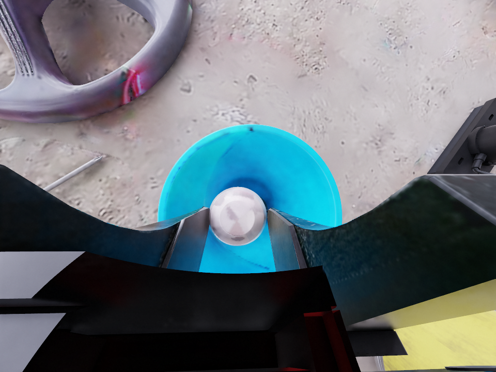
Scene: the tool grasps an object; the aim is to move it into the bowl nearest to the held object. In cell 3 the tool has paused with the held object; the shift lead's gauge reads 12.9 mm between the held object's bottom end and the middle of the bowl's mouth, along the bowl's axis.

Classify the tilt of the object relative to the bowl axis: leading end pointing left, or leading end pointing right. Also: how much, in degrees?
4° right
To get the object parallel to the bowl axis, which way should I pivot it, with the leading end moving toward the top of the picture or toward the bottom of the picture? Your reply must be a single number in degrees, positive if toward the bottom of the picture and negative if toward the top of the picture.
-2
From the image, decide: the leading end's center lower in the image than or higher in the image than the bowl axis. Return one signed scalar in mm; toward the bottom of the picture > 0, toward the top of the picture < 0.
1
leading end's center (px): (237, 215)
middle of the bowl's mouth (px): (253, 212)
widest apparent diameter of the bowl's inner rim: 147 px
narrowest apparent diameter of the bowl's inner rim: 143 px
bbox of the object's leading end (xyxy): [208, 186, 266, 245]
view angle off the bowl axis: 10°
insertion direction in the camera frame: [-0.11, 0.07, 0.99]
